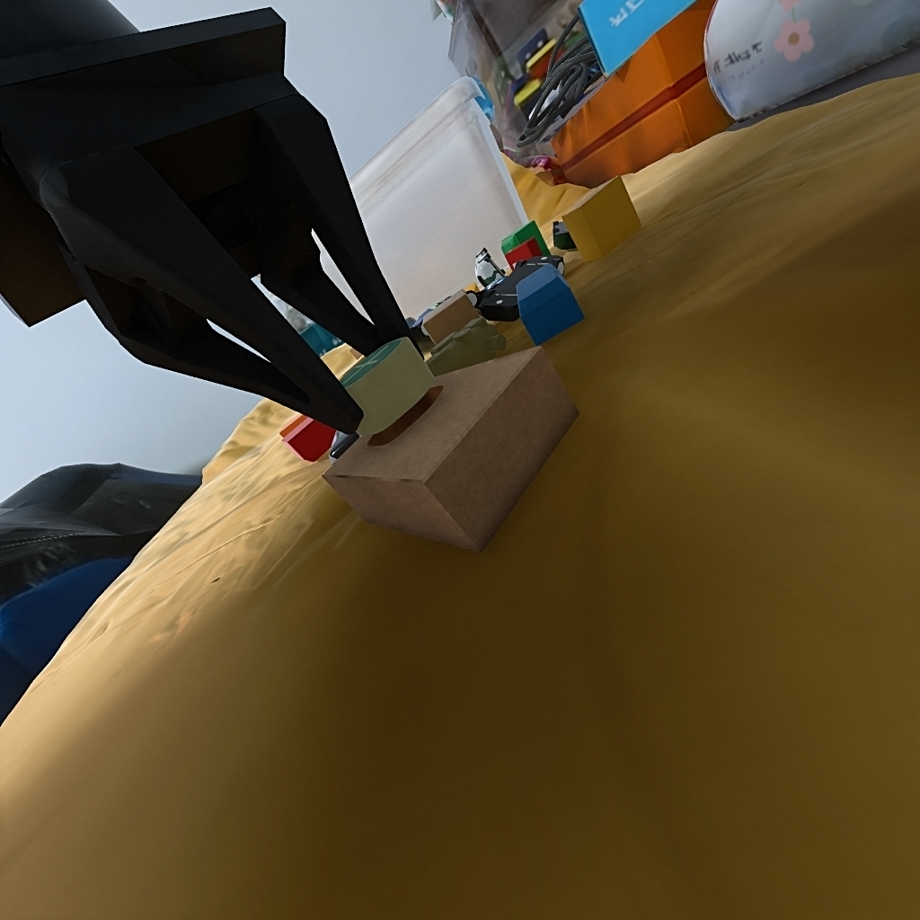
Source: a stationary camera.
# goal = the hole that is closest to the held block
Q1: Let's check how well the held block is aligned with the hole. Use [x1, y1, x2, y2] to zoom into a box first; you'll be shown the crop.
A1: [330, 350, 480, 500]
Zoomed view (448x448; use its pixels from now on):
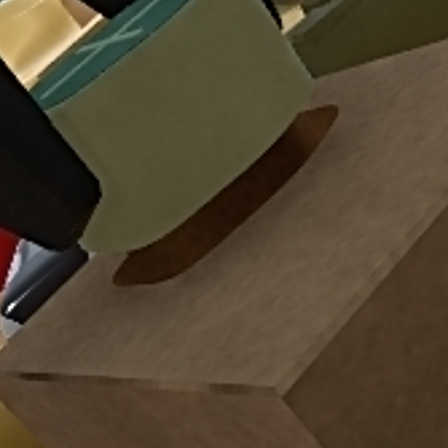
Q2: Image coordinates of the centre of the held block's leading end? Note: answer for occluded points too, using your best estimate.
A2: (200, 162)
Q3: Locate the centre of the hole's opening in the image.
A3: (226, 193)
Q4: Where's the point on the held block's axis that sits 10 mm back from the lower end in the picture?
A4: (146, 88)
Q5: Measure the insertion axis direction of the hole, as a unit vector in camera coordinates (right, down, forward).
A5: [0.55, 0.73, 0.41]
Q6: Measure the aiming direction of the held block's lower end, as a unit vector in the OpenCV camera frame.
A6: [0.51, 0.73, 0.45]
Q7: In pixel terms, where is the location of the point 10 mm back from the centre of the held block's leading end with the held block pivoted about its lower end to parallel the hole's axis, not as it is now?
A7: (143, 89)
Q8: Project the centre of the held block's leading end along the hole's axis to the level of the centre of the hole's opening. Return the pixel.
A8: (226, 196)
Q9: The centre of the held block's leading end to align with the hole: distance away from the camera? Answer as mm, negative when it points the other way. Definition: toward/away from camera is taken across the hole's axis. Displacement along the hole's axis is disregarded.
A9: 0.9
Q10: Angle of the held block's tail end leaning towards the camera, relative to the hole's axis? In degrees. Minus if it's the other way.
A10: 3
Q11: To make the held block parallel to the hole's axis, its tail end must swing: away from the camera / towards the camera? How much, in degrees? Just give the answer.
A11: 3° away
